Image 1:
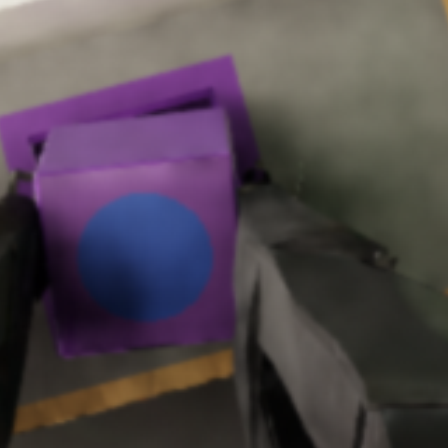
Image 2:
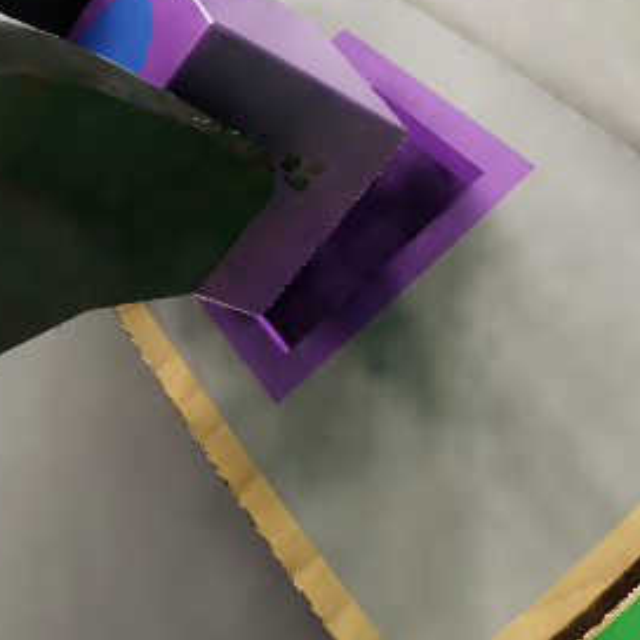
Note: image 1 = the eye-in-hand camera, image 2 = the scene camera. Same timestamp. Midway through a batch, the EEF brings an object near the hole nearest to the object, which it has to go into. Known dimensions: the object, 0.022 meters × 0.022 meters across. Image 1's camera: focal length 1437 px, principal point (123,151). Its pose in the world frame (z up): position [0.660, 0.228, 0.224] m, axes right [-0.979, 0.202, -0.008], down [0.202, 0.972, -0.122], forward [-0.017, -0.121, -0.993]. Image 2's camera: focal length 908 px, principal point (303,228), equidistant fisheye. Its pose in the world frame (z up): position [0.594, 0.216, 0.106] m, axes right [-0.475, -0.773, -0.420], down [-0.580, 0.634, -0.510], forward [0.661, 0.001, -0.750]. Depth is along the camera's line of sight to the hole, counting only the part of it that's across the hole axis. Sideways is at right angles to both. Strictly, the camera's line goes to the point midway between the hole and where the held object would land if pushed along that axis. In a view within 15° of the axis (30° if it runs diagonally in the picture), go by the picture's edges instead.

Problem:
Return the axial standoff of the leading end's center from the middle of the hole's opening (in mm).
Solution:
6 mm

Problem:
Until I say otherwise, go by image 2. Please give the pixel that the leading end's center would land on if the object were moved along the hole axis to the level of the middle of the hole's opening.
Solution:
(315,195)

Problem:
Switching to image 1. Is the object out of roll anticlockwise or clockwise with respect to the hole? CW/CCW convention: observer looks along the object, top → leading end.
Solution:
Clockwise

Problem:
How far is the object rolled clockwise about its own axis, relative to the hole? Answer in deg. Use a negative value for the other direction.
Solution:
+7.3

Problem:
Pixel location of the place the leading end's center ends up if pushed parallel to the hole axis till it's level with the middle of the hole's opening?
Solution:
(147,204)

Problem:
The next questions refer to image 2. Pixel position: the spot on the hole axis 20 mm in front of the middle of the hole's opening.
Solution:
(217,66)

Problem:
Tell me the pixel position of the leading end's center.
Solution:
(290,163)

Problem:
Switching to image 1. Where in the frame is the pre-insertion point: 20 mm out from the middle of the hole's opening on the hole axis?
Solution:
(146,189)

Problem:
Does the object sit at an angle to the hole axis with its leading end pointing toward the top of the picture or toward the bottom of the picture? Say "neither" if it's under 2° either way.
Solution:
Up

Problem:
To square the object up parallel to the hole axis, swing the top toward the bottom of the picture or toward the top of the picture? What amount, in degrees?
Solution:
Up, 21.8°

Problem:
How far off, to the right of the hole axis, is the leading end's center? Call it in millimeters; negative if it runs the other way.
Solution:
0

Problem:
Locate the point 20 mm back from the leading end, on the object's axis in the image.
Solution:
(145,252)

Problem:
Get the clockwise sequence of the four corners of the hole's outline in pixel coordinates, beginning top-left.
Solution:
(26,135), (215,88), (264,274), (72,322)

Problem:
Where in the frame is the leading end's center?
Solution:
(148,200)

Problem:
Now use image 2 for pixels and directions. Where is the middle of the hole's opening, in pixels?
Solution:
(314,192)

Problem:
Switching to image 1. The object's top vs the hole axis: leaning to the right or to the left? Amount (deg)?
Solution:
Left, 1.5°

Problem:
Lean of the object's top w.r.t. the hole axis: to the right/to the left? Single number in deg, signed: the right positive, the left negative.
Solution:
-1.5

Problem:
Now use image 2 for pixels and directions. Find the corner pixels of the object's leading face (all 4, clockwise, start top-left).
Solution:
(316,22), (415,136), (262,321), (194,184)

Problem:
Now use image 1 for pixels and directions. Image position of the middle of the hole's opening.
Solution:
(144,204)
